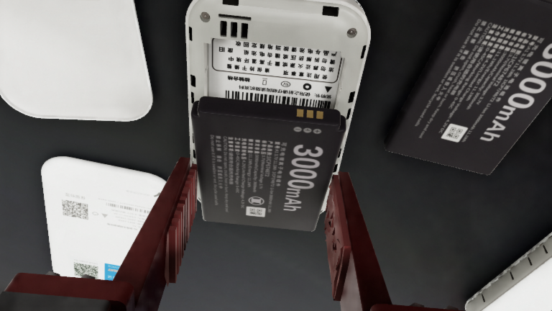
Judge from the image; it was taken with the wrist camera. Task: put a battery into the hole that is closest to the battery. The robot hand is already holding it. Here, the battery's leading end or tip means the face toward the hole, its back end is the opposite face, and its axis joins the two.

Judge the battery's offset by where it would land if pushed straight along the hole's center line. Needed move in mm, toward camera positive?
4.8 mm
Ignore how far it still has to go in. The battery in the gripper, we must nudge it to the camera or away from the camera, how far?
To the camera, 4.8 mm.
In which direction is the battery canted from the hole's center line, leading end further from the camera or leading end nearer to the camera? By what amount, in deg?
nearer, 13°
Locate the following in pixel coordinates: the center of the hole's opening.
(268, 131)
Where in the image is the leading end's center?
(264, 166)
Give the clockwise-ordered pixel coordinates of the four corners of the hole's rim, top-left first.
(202, 35), (350, 51), (317, 204), (204, 192)
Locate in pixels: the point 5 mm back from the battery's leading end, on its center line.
(263, 178)
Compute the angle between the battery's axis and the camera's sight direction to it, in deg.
58°
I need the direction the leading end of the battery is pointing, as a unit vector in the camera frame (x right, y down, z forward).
[0.07, -0.83, 0.56]
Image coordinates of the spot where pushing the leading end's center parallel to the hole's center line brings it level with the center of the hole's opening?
(267, 140)
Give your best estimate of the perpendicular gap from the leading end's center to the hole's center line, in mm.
4.8 mm
